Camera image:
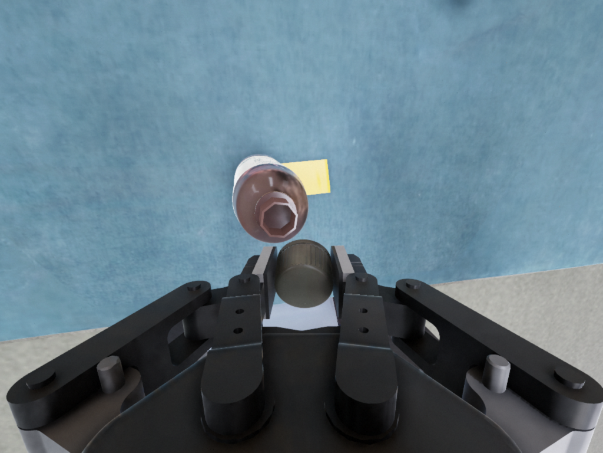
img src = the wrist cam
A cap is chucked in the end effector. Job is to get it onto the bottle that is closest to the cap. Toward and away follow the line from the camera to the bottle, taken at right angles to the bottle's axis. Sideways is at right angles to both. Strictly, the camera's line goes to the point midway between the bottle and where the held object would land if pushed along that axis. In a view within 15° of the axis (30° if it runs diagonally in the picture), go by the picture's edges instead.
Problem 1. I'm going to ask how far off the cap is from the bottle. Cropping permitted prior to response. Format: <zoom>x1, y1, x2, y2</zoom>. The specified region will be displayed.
<zoom>220, 160, 360, 300</zoom>
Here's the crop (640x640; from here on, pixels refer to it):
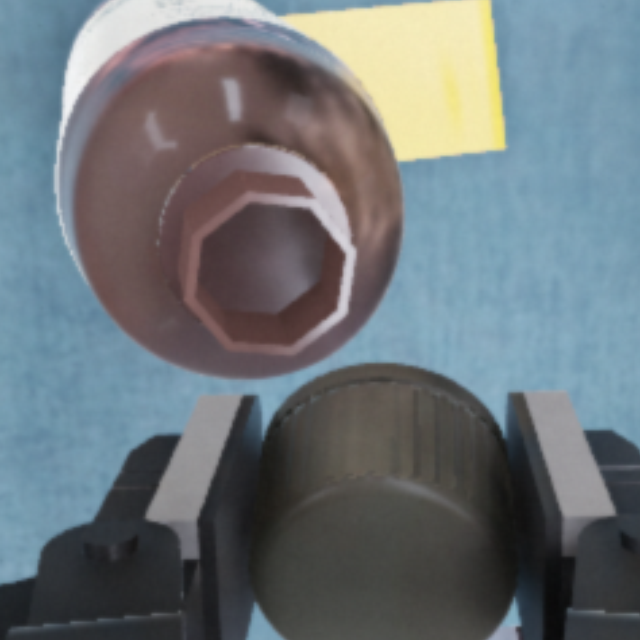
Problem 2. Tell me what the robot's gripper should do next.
Tilt the cap's back end 19° right and 10° closer to the camera, pivoting on its leading end. Shift the cap 1.3 mm left and 15.8 mm closer to the camera. Then push it straight on.
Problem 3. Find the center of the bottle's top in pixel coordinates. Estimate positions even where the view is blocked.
[271, 275]
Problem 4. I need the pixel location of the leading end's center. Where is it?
[384, 466]
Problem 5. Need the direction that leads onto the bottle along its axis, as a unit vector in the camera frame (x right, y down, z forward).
[-0.21, -0.29, 0.93]
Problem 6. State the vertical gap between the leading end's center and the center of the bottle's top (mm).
38.1
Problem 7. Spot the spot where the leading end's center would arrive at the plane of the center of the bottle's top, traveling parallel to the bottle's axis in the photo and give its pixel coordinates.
[327, 362]
